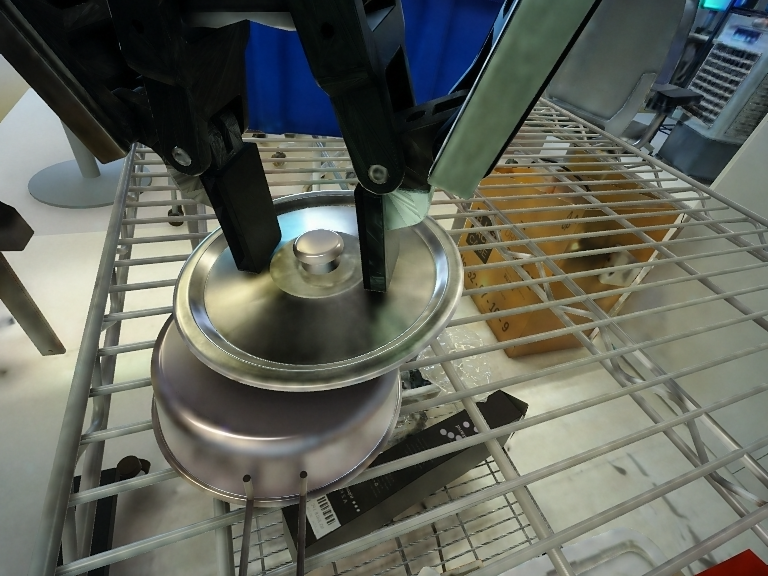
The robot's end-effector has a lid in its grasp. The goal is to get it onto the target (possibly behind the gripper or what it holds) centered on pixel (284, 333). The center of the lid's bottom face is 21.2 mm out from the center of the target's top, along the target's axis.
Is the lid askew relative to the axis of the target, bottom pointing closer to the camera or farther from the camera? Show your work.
If it were straight, the lid would be seen about 50° from end-on
It's seen about 48° from end-on
Its upper end leans 50 - 48 = 2° closer to the camera, so its bottom points farther from the camera
So: farther

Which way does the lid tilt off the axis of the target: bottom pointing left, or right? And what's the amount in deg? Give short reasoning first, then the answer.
Bottom at (322, 270)
10 mm back along its center line: (318, 249)
If it were straight, that would be at (324, 248)
The difference has a component of 5.1 px left
At about 2.96 px/mm, that's 5.1 / 2.96 = 1.7 mm
Its upper end leans asin(1.7 / 10) = 10° that way, so its bottom points right
So: right, 10 deg

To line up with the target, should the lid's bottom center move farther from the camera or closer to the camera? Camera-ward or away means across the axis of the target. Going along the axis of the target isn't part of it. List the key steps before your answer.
Bottom at (322, 270), target at (284, 333)
Gap along the axis ≈ 21.2 mm
Pushed straight on, it lands at (320, 312)
Its miss has a component of 20.9 px farther from the camera
Scale that way ≈ 1.93 px/mm
Offset = 20.9 / 1.93 = 10.8 mm
So: closer

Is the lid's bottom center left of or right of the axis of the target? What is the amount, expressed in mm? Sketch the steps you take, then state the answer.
Bottom at (322, 270), target at (284, 333)
Gap along the axis ≈ 21.2 mm
Pushed straight on, it lands at (320, 312)
Its miss has a component of 36.3 px right
Scale that way ≈ 2.68 px/mm
Offset = 36.3 / 2.68 = 13.5 mm
So: right, 13.5 mm

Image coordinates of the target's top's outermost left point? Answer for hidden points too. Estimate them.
(158, 334)

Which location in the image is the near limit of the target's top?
(277, 444)

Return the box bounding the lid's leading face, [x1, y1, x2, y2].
[199, 204, 441, 372]

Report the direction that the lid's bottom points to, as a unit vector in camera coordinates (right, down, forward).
[0.02, 0.70, 0.71]

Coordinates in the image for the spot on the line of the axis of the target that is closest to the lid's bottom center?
(282, 290)
